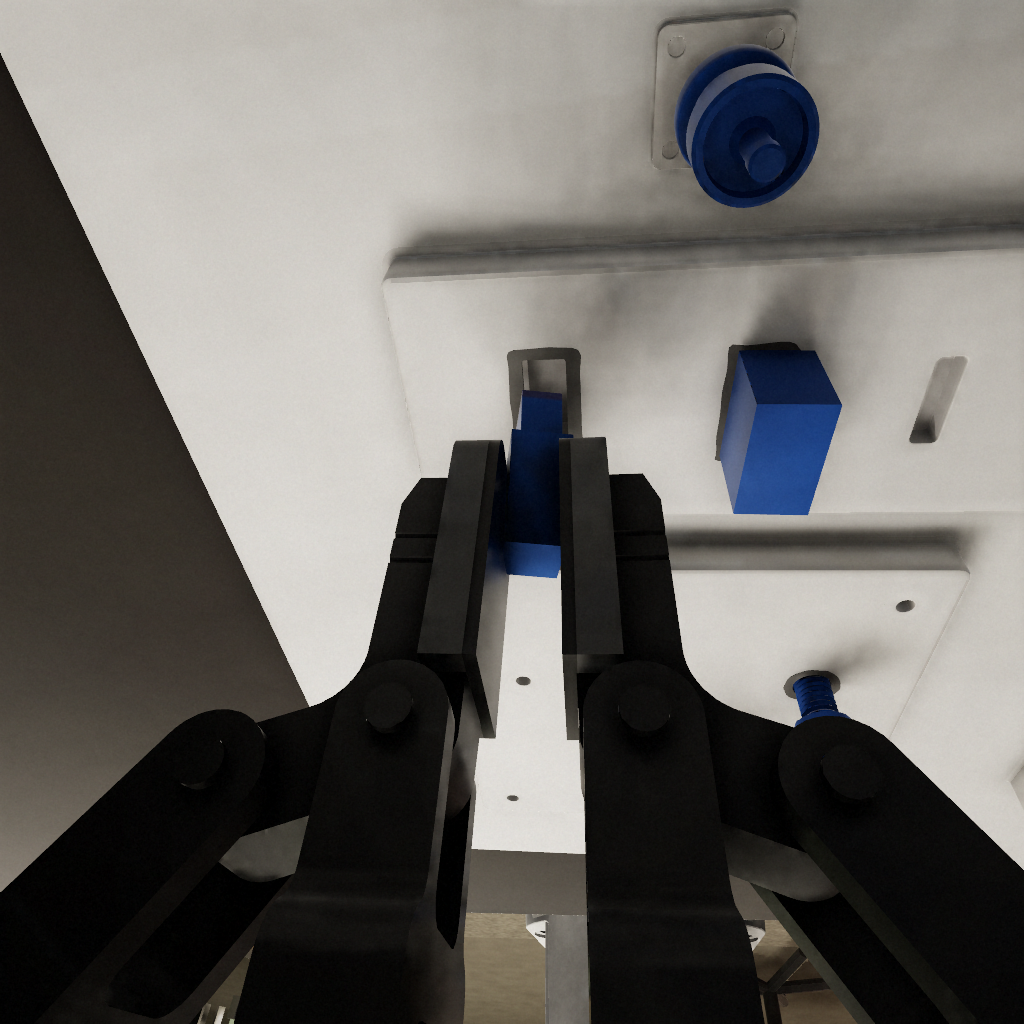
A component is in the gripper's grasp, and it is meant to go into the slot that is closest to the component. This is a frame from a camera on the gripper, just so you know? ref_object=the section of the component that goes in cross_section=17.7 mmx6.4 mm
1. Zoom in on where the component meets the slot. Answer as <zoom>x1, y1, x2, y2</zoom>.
<zoom>370, 310, 670, 610</zoom>
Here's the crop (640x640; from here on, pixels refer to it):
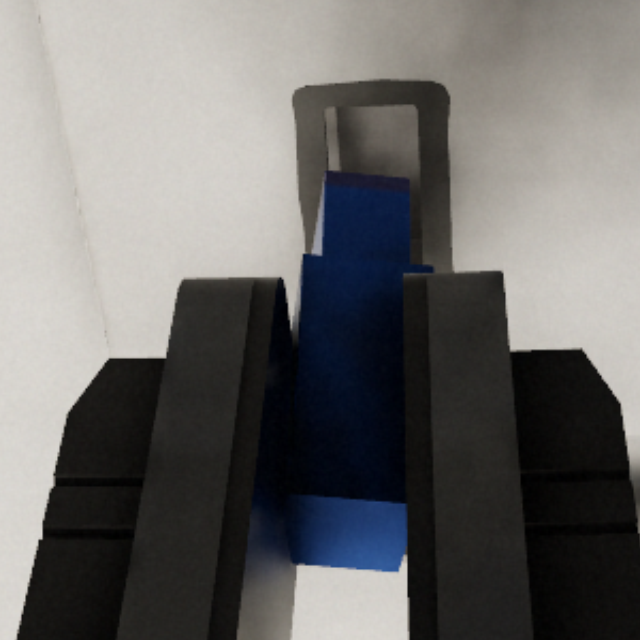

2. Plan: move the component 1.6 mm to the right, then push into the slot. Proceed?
No. Tilt the component's rear end 3° to the left and 14° toward the viewer, pivoting on its leading end. Roll it 11° anticlockwise, as seen from its rear end. Then make that move, and guide it straight in.

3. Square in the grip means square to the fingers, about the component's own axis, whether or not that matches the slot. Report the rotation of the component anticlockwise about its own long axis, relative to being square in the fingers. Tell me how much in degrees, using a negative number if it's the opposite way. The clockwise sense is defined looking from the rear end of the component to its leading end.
-11

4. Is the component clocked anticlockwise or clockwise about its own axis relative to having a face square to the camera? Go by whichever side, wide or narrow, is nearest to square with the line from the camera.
Clockwise
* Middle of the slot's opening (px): (376, 211)
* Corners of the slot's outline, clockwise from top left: (324, 106), (416, 104), (423, 307), (339, 308)
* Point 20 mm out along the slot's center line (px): (364, 365)
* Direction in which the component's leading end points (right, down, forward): [0.04, -0.82, 0.57]

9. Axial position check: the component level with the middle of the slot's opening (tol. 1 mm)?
No
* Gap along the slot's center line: 5.6 mm
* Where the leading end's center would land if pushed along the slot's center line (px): (356, 214)
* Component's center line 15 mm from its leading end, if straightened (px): (341, 373)
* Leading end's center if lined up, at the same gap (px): (373, 251)
